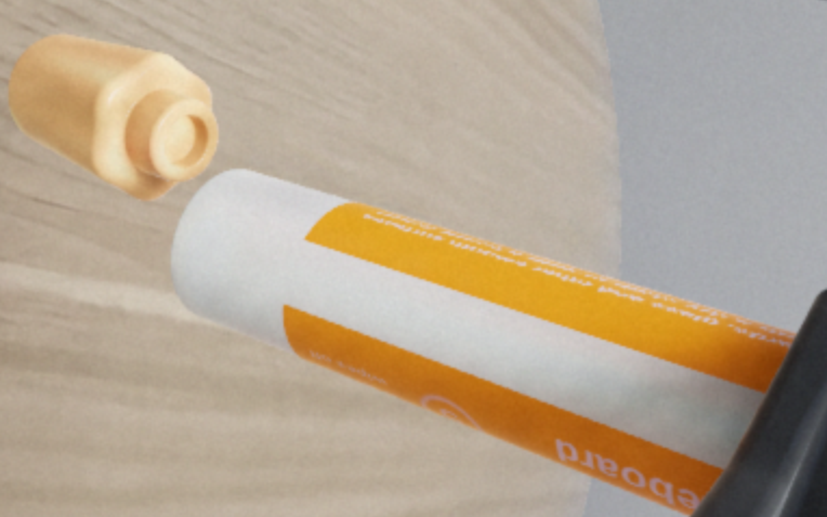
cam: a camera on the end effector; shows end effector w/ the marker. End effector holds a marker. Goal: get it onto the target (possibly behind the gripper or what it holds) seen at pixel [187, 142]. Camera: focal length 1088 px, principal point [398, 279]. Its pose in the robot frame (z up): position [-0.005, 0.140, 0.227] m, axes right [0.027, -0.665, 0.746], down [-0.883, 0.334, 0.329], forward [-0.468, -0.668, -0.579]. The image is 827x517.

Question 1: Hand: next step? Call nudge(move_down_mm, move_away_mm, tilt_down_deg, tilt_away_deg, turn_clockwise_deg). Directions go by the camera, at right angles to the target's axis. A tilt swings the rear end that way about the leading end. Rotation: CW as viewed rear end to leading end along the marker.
nudge(-9.3, 4.0, 4, -4, 0)

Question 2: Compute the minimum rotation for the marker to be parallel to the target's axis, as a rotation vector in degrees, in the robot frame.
[-6, -1, 0]

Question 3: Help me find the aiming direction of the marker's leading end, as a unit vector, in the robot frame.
[-0.02, 0.10, -1.00]

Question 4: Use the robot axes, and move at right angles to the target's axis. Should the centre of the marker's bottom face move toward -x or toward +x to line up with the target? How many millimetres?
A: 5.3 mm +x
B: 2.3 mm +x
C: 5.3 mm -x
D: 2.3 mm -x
A

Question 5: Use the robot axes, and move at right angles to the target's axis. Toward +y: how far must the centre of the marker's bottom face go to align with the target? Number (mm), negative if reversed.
-8.5
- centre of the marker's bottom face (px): [225, 243]
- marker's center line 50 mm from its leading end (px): [629, 386]
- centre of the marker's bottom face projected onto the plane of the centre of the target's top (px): [135, 200]
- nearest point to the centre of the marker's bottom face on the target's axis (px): [280, 179]
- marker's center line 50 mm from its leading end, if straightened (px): [600, 421]
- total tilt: 5.7 degrees
